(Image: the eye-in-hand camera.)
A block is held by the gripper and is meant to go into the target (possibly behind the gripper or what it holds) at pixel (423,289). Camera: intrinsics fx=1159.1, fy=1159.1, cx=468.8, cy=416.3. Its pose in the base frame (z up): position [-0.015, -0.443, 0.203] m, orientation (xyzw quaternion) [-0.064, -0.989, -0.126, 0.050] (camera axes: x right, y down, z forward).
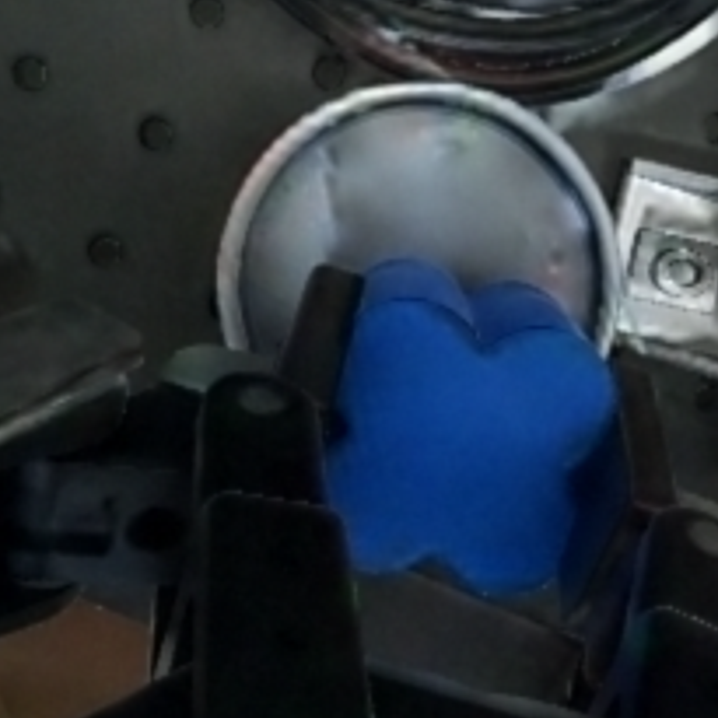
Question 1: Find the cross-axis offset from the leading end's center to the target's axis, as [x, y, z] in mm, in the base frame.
[1.5, -14.8, 0.0]
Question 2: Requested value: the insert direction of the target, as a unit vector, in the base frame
[0.00, 0.00, -1.00]
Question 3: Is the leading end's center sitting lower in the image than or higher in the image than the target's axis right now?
lower
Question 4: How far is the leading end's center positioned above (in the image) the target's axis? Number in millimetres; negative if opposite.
-15
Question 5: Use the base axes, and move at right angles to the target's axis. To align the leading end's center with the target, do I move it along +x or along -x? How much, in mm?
1 mm +x
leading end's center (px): (445, 381)
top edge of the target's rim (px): (421, 102)
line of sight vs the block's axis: 13 degrees
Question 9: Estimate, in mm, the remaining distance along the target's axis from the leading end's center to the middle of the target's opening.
Can't tell exactly from nearly end-on: probably 0 to 13 mm. A side view would settle it.
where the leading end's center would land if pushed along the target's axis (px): (443, 378)
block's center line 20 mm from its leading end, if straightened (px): (458, 411)
